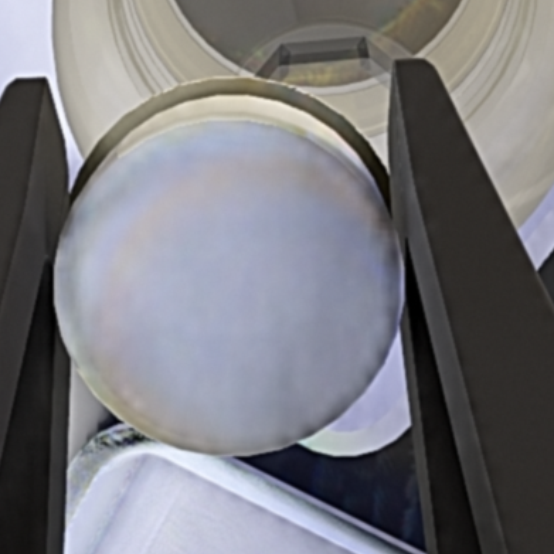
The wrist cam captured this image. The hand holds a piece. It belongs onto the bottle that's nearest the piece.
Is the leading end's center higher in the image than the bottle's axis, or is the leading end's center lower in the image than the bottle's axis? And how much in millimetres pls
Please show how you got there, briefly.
Leading end at (233, 246), bottle at (333, 168)
Gap along the axis ≈ 21.3 mm
Pushed straight on, it lands at (243, 187)
Its miss has a component of 19.1 px toward the bottom of the picture
Scale that way ≈ 8.85 px/mm
Offset = 19.1 / 8.85 = 2.2 mm
Final answer: Lower, 2.2 mm
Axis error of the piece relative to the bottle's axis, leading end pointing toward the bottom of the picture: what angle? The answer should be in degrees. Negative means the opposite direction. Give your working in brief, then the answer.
Leading end at (233, 246)
10 mm back along its center line: (231, 268)
If it were straight, that would be at (228, 280)
The difference has a component of 11.4 px toward the top of the picture
At about 10.77 px/mm, that's 11.4 / 10.77 = 1.1 mm
Its back end leans asin(1.1 / 10) = 6° that way, so its leading end points toward the bottom of the picture
Final answer: 6
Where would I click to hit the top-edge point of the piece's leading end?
(233, 75)
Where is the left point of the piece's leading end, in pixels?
(62, 247)
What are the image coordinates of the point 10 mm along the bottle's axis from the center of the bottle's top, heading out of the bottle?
(335, 193)
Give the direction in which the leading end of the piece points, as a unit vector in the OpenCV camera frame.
[-0.02, -0.07, 1.00]
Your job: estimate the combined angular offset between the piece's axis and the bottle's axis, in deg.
6°
